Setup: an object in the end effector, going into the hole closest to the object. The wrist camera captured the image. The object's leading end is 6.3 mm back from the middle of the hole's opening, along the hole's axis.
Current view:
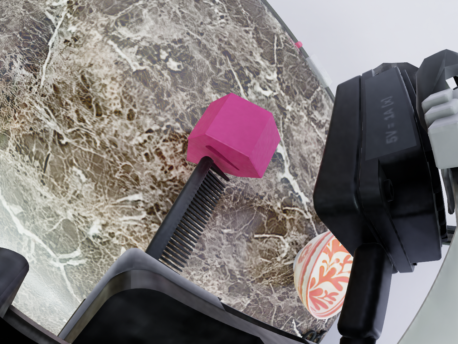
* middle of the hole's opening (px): [223, 158]
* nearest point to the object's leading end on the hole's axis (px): [219, 166]
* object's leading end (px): [217, 167]
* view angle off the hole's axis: 73 degrees
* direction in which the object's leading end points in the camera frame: [0.35, -0.71, 0.62]
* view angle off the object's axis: 52 degrees
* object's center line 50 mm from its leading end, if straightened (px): [180, 234]
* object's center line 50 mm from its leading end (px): [183, 231]
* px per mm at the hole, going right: 1.5

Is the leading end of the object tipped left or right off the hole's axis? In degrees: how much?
left, 1 degree

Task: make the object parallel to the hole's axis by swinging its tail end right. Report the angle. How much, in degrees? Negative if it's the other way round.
-1

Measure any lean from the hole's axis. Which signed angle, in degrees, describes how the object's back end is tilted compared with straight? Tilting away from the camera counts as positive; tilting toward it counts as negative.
-23°

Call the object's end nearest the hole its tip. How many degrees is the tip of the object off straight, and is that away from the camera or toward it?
23°, away from the camera
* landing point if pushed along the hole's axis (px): [222, 159]
